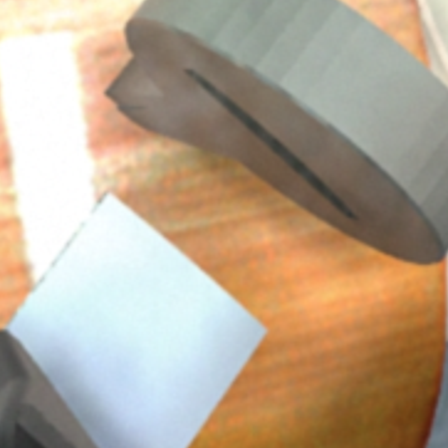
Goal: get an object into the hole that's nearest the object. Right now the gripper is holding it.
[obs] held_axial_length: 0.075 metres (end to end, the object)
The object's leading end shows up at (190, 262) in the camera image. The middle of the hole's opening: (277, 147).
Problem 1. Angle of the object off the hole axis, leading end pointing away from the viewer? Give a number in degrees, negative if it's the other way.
4
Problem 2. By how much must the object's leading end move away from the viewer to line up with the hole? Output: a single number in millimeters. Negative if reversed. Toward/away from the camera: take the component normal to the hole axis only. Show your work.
Leading end at (190, 262), hole at (277, 147)
Gap along the axis ≈ 23.5 mm
Pushed straight in, it lands at (282, 140)
Its miss has a component of 8.3 px toward the viewer
Scale that way ≈ 1.36 px/mm
Offset = 8.3 / 1.36 = 6.1 mm
=> 6.1
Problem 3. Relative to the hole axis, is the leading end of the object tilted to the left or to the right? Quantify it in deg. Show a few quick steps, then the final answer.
Leading end at (190, 262)
20 mm back along its center line: (110, 371)
If it were straight, that would be at (108, 370)
The difference has a component of 2.3 px to the right
At about 6.83 px/mm, that's 2.3 / 6.83 = 0.3 mm
Its rear end leans asin(0.3 / 20) = 1° that way, so its leading end points to the left
=> left, 1°
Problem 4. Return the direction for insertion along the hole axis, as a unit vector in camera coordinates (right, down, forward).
[0.60, -0.78, 0.18]
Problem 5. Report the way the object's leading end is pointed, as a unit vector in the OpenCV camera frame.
[0.58, -0.77, 0.25]
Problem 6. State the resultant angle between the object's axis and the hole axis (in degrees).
4°
